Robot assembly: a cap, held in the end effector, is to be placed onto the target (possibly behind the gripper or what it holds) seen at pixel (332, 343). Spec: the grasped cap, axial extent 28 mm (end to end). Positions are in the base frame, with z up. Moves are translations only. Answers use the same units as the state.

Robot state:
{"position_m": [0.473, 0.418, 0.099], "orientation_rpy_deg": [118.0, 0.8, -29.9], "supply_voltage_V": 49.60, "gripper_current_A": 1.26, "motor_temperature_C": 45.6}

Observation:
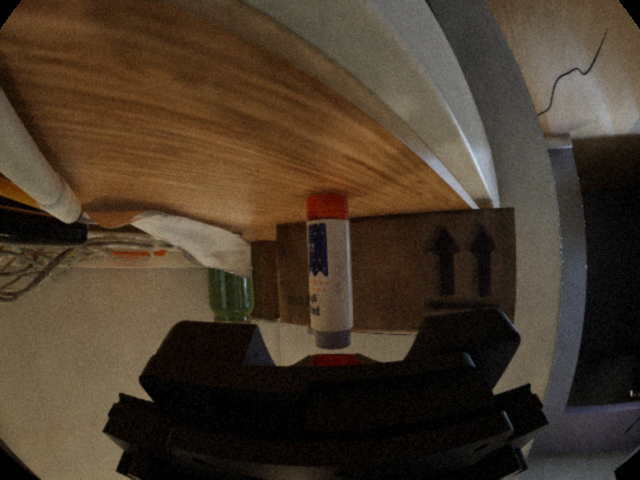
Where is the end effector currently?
[0.473, 0.418, 0.099]
